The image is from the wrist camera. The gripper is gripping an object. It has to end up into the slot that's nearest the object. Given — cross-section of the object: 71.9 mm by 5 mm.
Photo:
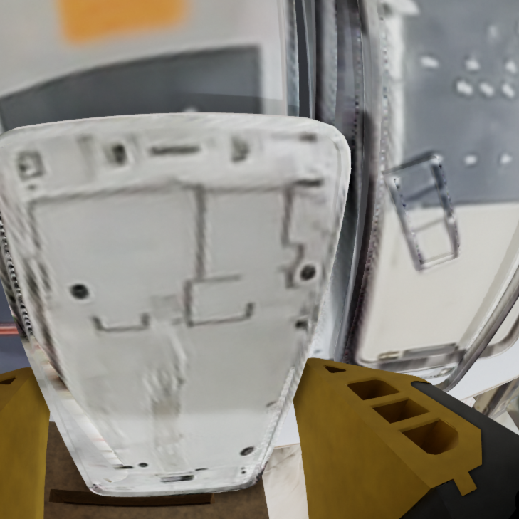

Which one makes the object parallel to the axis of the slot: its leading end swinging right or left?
right

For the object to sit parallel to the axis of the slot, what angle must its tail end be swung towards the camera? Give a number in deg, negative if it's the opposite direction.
5

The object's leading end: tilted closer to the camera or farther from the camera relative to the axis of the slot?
closer

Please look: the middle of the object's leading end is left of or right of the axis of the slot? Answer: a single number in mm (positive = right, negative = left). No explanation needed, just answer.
20

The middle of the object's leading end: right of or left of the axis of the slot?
right
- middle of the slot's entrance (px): (129, 500)
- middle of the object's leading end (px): (174, 490)
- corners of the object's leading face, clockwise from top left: (102, 486), (246, 479), (247, 488), (101, 496)
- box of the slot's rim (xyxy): [48, 488, 215, 503]
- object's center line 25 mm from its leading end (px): (173, 466)
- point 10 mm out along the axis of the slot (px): (126, 493)
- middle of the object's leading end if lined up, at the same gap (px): (129, 499)
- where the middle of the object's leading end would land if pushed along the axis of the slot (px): (174, 491)
